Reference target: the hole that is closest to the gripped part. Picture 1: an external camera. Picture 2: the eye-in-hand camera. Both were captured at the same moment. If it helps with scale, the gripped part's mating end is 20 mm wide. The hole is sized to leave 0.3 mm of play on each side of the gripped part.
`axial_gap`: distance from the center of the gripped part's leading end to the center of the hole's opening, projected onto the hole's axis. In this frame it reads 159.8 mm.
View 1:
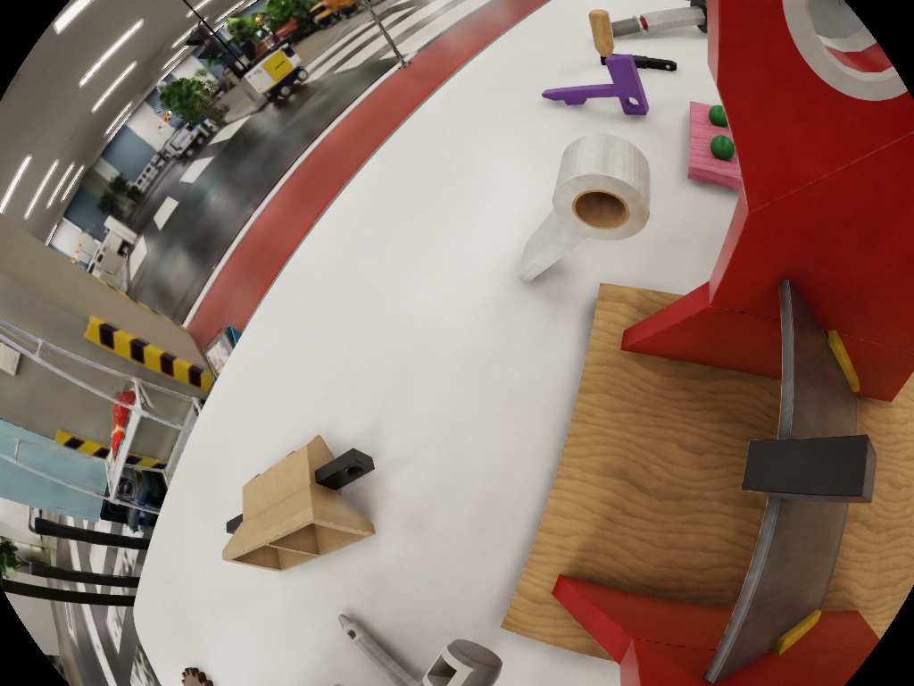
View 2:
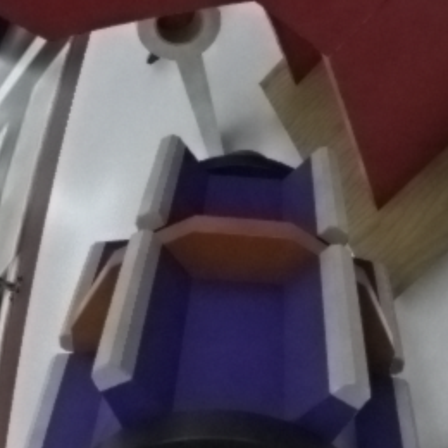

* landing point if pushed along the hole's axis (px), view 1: [600, 209]
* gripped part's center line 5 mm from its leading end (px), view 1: [470, 663]
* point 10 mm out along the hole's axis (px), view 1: [598, 229]
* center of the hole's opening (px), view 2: [179, 23]
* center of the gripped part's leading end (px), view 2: [245, 175]
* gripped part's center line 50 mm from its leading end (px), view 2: [238, 265]
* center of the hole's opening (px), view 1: [600, 210]

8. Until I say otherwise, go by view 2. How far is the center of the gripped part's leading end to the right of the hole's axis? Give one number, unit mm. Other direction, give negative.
-0.2

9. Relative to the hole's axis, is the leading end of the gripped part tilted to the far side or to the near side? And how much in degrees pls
far side, 7°

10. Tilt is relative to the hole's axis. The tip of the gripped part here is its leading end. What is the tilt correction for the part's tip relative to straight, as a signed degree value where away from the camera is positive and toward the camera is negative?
-7°

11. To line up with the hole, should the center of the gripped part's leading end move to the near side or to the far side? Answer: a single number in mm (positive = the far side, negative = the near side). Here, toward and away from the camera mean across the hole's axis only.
0.7
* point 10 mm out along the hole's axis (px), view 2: [181, 29]

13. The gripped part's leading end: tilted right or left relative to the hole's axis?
right
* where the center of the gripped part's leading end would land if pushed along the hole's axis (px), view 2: [178, 22]
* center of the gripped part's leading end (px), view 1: [478, 652]

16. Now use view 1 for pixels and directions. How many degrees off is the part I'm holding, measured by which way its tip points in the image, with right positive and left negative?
8°

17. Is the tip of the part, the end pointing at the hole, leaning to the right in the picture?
Yes
